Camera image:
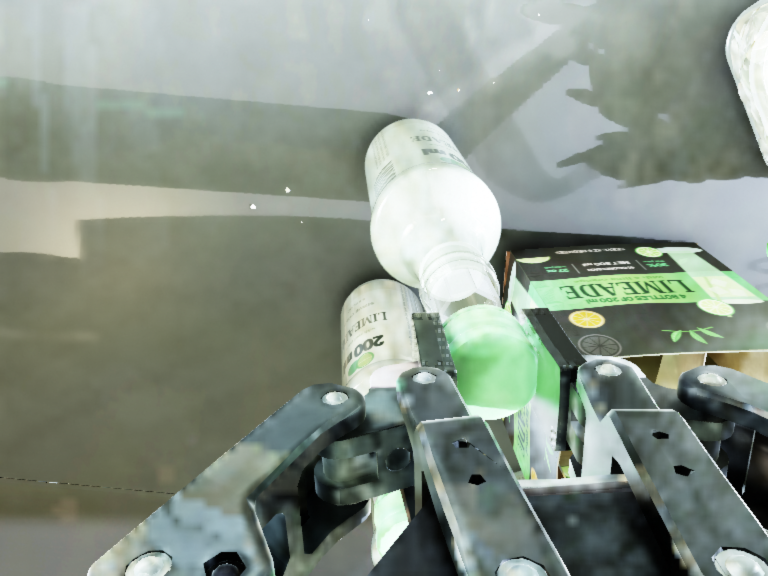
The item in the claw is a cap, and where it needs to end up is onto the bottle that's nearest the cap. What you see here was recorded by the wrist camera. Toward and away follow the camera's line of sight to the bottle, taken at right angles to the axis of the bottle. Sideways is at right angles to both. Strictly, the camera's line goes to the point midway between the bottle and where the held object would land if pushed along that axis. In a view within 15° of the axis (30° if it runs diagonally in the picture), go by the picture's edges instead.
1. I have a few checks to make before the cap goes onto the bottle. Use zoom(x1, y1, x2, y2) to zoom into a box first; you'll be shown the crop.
zoom(400, 240, 560, 400)
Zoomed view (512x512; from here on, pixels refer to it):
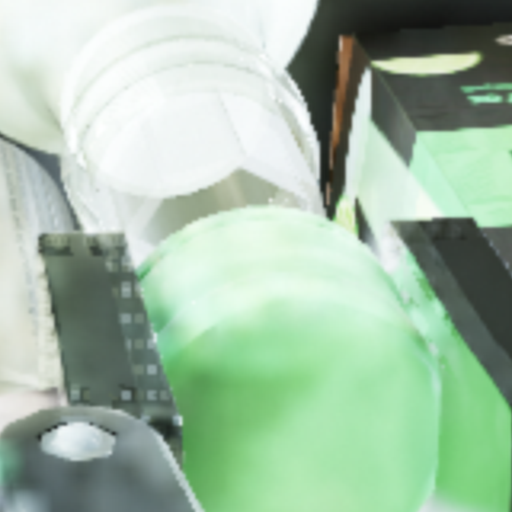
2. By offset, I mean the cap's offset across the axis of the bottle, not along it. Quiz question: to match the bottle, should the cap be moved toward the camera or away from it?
Toward it
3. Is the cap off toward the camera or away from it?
away
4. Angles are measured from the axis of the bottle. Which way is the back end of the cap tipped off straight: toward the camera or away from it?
The back end is tipped toward the camera.
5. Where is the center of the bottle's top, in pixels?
[225, 254]
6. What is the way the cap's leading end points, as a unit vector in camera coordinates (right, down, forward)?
[-0.04, -0.38, 0.92]
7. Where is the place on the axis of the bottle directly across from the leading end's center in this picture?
[251, 320]
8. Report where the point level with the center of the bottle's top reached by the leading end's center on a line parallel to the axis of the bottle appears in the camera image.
[227, 271]
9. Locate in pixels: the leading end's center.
[253, 338]
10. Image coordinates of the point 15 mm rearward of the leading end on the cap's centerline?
[287, 428]
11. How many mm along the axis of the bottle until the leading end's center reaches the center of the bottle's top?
11.1 mm
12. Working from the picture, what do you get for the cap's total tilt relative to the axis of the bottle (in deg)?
6°
